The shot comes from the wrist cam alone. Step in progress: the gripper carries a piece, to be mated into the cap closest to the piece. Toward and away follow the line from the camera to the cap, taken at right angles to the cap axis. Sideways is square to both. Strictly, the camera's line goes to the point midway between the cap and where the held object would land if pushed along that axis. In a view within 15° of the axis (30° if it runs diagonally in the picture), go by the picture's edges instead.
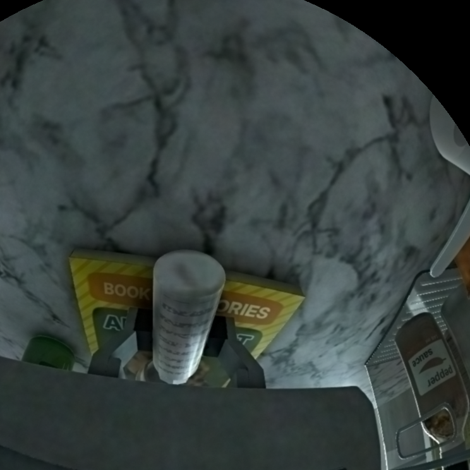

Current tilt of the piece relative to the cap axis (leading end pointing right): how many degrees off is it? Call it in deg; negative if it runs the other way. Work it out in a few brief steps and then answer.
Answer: Leading end at [174, 369]
50 mm back along its center line: [181, 324]
If it were straight, that would be at [207, 327]
The difference has a component of 22.0 px left
At about 1.98 px/mm, that's 22.0 / 1.98 = 11.1 mm
Its back end leans asin(11.1 / 50) = 13° that way, so its leading end points right
=> 13

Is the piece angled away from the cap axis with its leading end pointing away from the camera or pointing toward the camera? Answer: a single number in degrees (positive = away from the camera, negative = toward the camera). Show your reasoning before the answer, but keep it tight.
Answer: Leading end at [174, 369]
50 mm back along its center line: [181, 324]
If it were straight, that would be at [207, 327]
The difference has a component of 10.0 px toward the camera
At about 1.43 px/mm, that's 10.0 / 1.43 = 7.0 mm
Its back end leans asin(7.0 / 50) = 8° that way, so its leading end points away from the camera
=> 8

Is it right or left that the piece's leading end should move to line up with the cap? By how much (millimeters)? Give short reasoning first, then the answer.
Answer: Leading end at [174, 369], cap at [163, 374]
Gap along the axis ≈ 10.2 mm
Pushed straight in, it lands at [169, 375]
Its miss has a component of 5.6 px right
Scale that way ≈ 1.42 px/mm
Offset = 5.6 / 1.42 = 3.9 mm
=> 3.9 mm left

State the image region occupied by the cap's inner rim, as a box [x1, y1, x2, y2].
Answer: [146, 358, 180, 390]

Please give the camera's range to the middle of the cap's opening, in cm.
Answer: 16.7 cm

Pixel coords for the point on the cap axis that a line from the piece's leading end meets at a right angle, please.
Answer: [168, 368]
